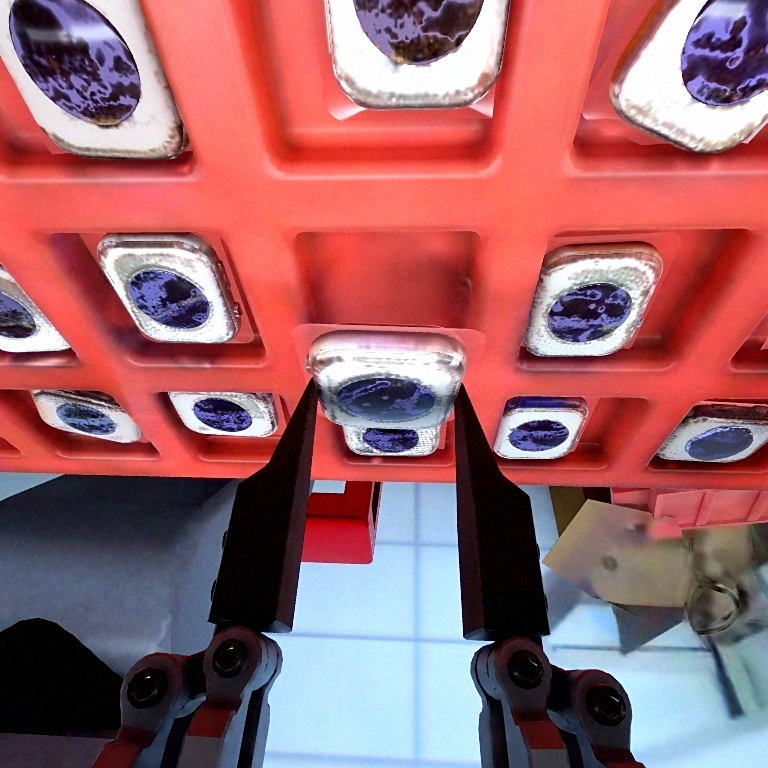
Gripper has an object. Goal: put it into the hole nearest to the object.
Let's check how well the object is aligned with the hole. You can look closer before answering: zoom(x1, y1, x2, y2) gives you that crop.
zoom(180, 60, 550, 430)
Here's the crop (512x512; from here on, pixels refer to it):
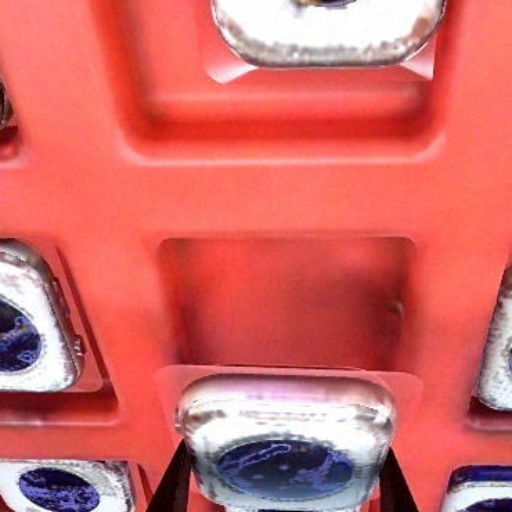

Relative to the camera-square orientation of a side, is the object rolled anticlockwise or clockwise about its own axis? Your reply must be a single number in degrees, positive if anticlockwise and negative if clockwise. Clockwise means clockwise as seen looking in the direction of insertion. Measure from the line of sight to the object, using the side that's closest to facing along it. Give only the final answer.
0

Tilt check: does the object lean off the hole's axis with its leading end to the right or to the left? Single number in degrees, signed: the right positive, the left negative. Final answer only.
-1

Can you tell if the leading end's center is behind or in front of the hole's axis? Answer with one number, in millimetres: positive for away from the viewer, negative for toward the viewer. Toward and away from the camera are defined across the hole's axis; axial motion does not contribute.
-5.9

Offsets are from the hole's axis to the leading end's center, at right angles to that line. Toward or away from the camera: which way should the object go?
Away from the camera

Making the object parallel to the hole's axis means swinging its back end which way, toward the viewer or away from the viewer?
Toward

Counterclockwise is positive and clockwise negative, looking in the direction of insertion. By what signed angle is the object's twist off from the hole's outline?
-4°

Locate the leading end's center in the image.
(287, 426)

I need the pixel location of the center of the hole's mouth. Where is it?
(289, 344)

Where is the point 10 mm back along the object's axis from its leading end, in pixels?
(285, 472)

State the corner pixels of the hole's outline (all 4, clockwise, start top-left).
(141, 237), (430, 232), (401, 425), (187, 425)

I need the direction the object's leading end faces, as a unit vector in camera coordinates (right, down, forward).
[0.03, -0.88, 0.47]

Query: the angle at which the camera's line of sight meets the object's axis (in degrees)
60

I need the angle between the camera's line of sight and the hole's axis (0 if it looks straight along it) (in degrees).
42

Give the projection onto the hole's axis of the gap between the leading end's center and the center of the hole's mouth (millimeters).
30.9

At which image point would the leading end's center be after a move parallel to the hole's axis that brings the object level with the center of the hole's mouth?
(292, 325)

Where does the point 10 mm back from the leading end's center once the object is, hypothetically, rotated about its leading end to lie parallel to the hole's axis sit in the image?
(285, 466)

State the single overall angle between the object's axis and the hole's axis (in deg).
11
